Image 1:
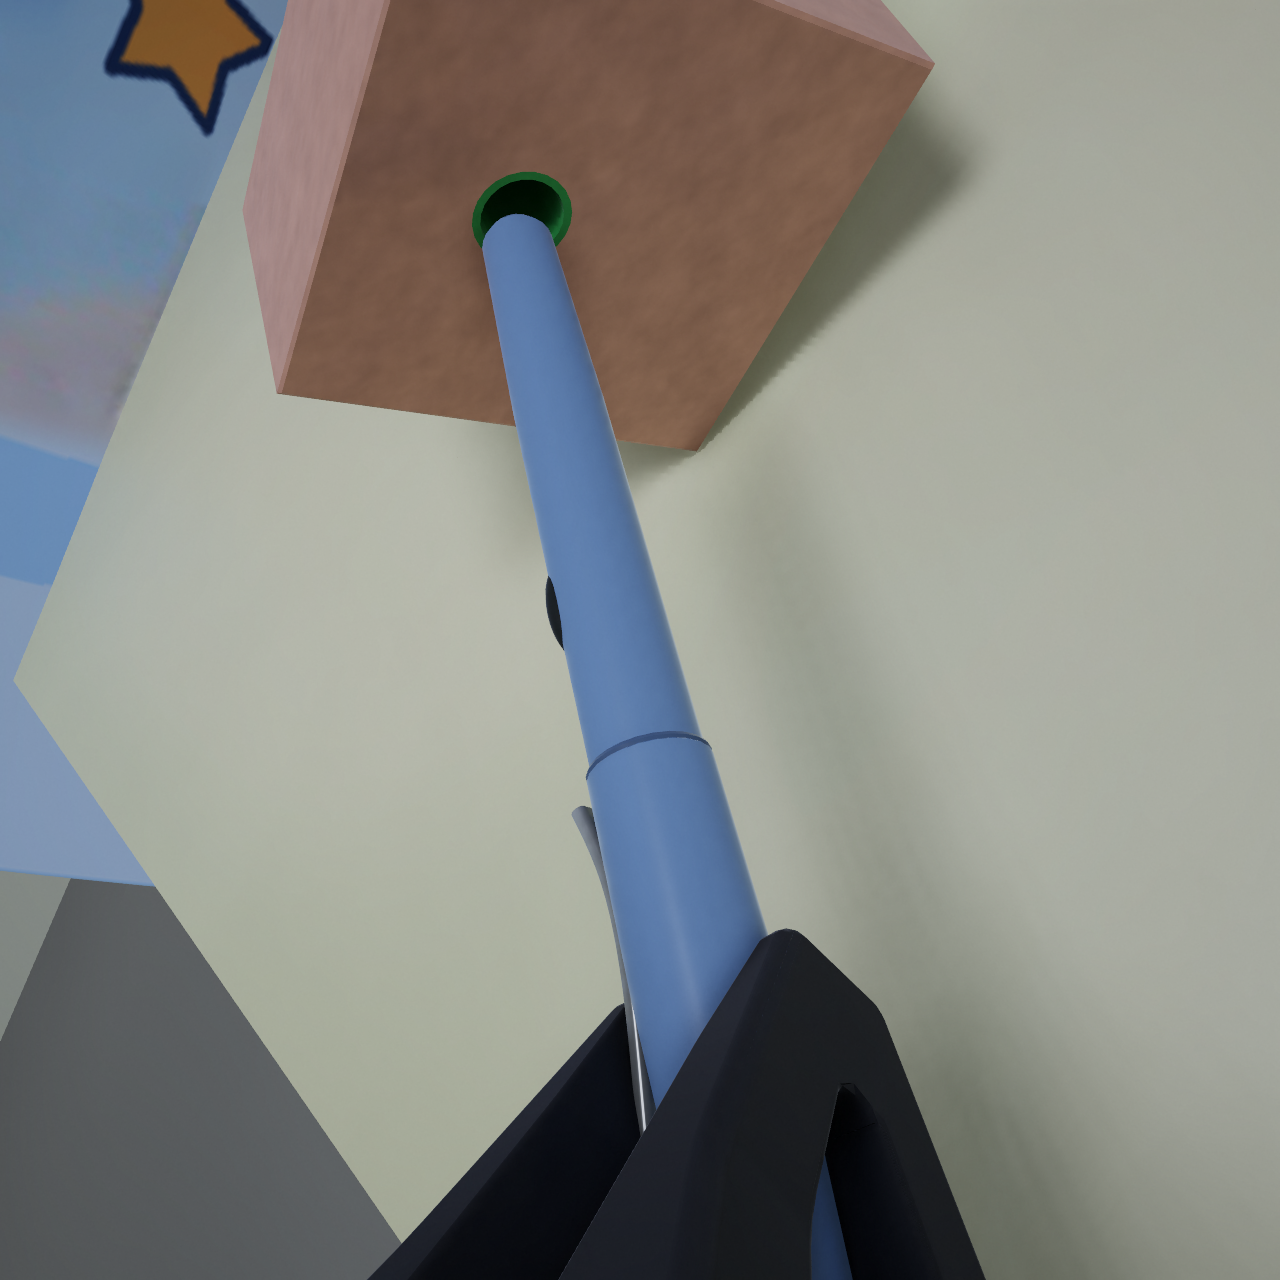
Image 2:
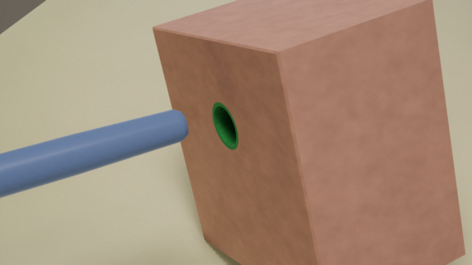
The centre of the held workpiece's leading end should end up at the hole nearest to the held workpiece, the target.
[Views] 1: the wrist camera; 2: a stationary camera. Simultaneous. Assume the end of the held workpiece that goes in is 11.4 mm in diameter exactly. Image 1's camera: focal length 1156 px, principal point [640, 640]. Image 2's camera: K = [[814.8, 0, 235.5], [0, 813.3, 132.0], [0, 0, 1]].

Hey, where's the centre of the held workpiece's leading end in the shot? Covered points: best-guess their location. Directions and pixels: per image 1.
[515, 236]
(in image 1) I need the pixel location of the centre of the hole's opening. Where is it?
[522, 218]
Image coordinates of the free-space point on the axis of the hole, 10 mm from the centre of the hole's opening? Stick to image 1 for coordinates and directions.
[538, 257]
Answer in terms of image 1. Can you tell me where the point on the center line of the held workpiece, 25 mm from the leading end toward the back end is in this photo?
[546, 360]
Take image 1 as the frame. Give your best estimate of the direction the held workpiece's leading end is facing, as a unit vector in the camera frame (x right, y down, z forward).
[-0.22, -0.82, 0.52]
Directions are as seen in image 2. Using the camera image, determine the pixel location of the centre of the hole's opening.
[225, 126]
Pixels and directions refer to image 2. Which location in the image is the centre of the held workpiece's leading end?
[183, 123]
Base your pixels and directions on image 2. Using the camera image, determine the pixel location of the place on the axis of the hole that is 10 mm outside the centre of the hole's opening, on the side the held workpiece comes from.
[197, 136]
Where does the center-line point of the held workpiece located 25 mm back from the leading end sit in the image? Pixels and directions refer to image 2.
[103, 146]
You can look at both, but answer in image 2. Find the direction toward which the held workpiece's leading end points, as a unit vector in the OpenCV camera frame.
[0.89, -0.27, 0.36]
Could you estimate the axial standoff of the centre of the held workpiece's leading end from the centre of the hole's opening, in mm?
16.0
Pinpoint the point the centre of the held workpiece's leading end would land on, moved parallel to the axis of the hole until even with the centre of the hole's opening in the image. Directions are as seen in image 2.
[229, 106]
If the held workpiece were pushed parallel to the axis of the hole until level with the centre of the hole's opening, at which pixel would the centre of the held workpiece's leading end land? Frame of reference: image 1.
[489, 173]
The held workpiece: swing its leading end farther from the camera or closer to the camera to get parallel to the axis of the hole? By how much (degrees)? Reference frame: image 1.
1 deg farther
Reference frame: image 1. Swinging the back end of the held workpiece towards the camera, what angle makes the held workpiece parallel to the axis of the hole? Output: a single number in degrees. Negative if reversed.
1
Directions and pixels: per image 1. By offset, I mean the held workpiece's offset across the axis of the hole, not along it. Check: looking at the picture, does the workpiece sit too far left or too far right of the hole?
Too far left
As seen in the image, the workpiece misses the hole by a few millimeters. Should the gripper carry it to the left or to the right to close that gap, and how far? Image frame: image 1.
To the right, 2.0 mm
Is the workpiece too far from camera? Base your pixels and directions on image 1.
No
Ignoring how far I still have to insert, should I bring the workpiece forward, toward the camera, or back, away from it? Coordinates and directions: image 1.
I should bring it back.
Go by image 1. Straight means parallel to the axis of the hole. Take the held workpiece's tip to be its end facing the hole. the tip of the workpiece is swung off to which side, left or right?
right
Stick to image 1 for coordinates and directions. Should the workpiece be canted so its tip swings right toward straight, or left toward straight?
Left
